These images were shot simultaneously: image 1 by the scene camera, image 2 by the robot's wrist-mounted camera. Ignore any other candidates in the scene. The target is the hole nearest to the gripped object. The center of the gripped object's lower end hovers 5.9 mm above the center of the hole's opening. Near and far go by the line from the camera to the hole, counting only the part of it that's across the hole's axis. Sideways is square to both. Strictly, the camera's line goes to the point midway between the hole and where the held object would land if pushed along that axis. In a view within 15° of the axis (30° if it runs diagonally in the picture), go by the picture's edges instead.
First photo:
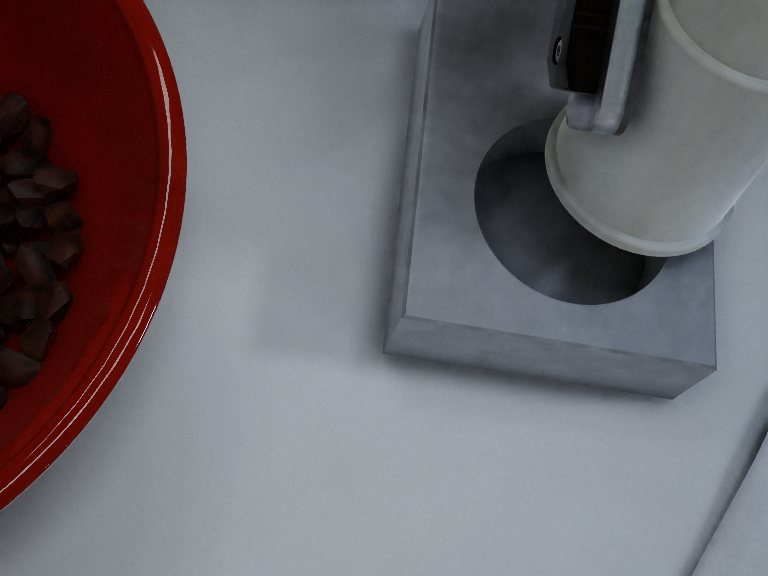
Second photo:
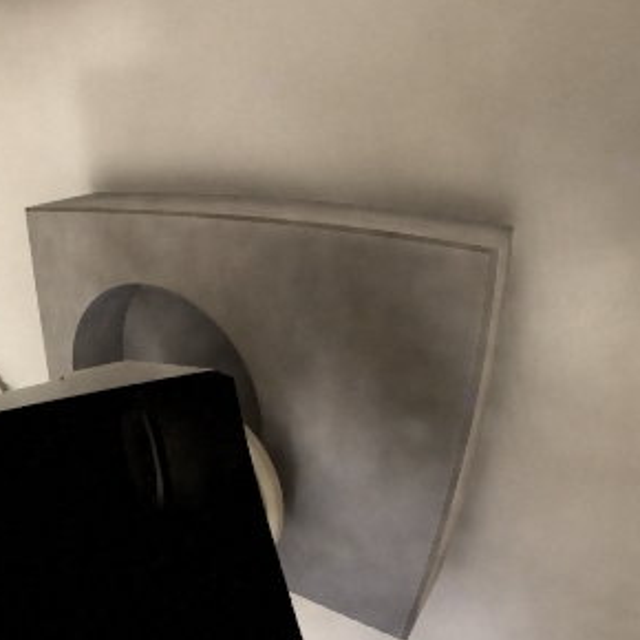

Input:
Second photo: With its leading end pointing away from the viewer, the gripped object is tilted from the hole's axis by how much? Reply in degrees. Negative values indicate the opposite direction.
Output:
5

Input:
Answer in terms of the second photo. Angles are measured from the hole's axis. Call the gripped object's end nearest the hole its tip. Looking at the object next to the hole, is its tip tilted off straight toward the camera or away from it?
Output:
Its tip is tilted off away from the camera.

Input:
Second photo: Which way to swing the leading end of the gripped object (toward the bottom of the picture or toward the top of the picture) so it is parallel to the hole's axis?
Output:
Down

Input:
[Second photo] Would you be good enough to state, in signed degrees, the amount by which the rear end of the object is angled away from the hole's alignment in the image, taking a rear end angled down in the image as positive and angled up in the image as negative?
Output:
+5°

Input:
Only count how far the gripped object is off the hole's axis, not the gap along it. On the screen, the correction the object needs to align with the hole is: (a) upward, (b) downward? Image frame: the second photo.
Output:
(a) upward

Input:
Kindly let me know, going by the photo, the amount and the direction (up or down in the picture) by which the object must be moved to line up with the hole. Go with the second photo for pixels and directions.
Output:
Up, 15.3 mm
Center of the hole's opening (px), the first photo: [575, 207]
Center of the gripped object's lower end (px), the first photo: [638, 172]
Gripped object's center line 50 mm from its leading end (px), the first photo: [742, 19]
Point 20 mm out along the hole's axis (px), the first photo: [607, 165]
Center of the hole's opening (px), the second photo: [156, 402]
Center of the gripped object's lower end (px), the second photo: [174, 484]
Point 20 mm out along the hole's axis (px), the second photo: [83, 446]
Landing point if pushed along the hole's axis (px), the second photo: [193, 470]
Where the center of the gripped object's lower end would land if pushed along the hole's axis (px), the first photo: [628, 184]

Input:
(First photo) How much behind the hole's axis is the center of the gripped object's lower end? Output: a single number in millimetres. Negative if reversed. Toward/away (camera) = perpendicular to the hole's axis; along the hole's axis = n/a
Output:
14.1

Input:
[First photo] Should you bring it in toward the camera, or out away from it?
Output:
In toward the camera

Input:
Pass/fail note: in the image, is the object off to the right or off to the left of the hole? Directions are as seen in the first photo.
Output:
Off to the right

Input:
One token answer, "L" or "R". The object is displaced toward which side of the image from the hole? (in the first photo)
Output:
R
